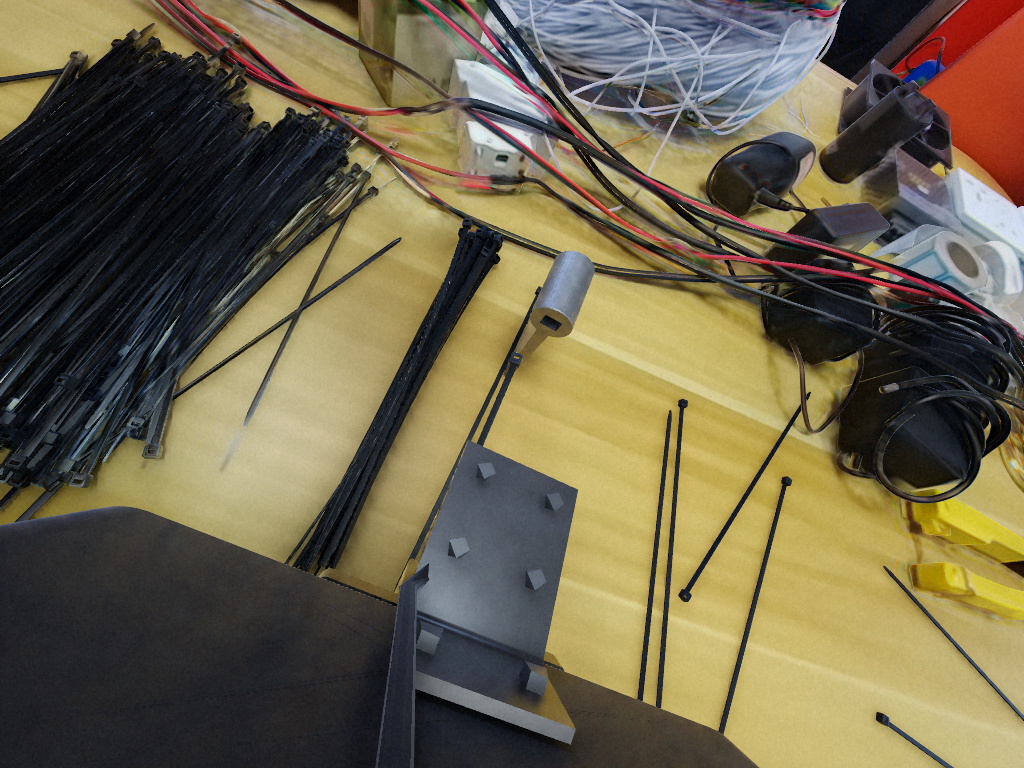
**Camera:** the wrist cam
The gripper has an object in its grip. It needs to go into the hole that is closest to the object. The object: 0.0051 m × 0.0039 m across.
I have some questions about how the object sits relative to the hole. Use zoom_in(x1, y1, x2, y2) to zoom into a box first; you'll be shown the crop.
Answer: zoom_in(470, 270, 600, 400)
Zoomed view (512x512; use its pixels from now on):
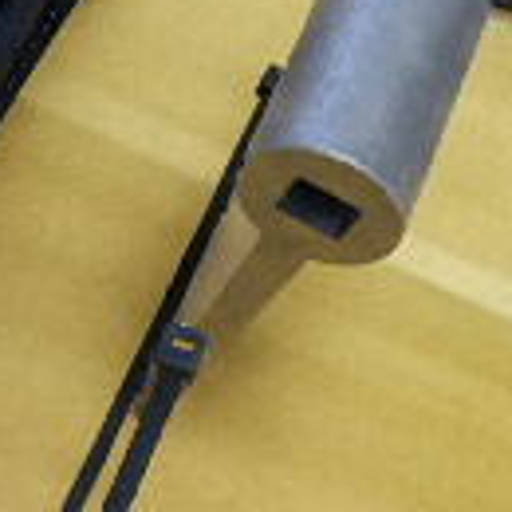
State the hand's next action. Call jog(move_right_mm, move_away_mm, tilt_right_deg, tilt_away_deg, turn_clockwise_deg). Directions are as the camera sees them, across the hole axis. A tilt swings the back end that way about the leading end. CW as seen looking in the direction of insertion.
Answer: jog(7.9, -2.5, -1, -8, 21)
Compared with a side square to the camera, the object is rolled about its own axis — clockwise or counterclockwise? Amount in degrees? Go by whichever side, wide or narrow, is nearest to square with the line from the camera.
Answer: Can't tell exactly from this view: probably between 3° counterclockwise and 38° counterclockwise. I'd look again from closer, or from another side.
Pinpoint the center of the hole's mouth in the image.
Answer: (318, 209)
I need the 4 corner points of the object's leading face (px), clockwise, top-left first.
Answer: (167, 318), (209, 332), (211, 347), (169, 333)
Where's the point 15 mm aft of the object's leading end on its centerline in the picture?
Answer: (139, 449)
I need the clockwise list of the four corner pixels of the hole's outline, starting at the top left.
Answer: (297, 175), (364, 212), (337, 242), (273, 207)
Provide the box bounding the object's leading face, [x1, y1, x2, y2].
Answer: [167, 318, 211, 347]
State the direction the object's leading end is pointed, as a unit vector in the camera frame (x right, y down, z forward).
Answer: [0.37, -0.87, 0.32]
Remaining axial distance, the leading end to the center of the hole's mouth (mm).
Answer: 20.6 mm
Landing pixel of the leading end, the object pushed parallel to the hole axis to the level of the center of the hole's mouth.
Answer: (251, 194)
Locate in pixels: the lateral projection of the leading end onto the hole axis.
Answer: (258, 350)
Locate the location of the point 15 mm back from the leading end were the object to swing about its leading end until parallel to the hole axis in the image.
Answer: (140, 442)
